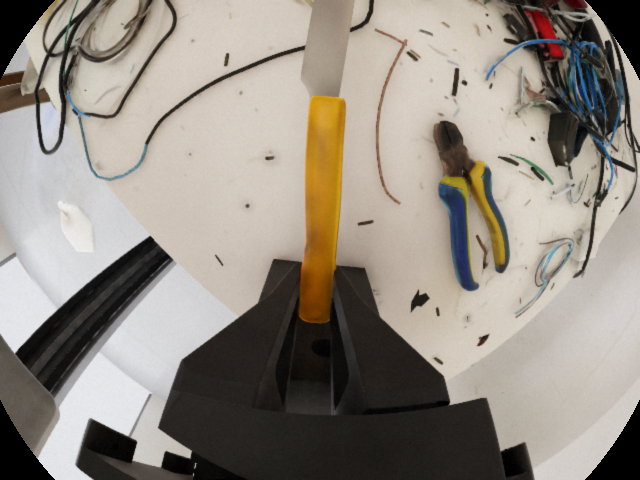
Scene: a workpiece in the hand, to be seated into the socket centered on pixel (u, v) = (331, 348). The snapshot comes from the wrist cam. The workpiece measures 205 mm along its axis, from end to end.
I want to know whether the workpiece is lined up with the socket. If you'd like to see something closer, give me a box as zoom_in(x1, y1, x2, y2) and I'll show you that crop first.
zoom_in(270, 140, 510, 380)
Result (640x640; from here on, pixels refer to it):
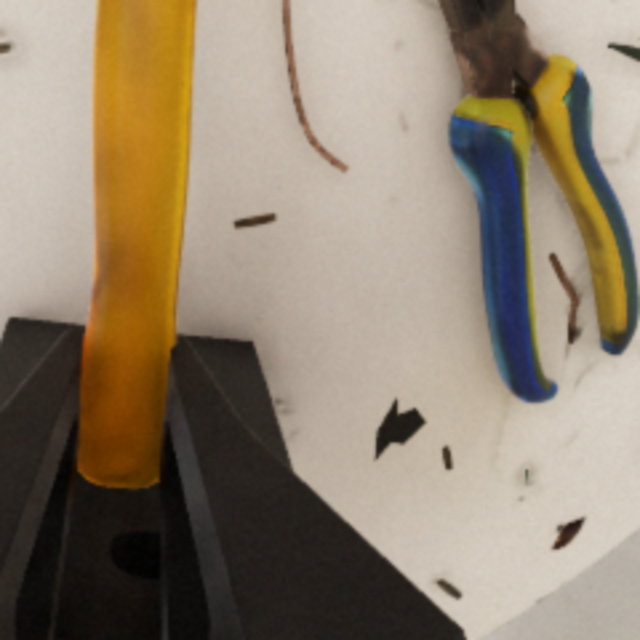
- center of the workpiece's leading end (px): (120, 478)

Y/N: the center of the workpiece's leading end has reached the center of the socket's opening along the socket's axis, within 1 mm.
no
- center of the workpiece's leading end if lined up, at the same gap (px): (169, 525)
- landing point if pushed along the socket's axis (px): (116, 508)
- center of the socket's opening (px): (162, 555)

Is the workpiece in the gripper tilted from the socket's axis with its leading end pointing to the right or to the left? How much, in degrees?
right, 3°

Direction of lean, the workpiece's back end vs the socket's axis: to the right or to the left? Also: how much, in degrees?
left, 3°

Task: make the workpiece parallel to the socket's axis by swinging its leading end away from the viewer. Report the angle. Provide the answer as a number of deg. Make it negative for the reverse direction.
0

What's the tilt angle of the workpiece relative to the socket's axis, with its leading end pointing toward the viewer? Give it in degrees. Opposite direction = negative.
0
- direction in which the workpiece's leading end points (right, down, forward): [-0.06, 0.92, 0.40]
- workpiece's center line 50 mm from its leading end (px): (135, 234)

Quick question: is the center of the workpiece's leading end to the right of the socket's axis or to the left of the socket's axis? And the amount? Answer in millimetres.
left, 10.4 mm

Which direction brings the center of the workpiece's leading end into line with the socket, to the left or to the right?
right

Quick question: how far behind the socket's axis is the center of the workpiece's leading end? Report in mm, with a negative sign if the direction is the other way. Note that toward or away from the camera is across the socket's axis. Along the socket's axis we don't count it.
10.7

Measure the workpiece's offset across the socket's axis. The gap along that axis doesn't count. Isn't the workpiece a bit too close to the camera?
No
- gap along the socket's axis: 8.2 mm
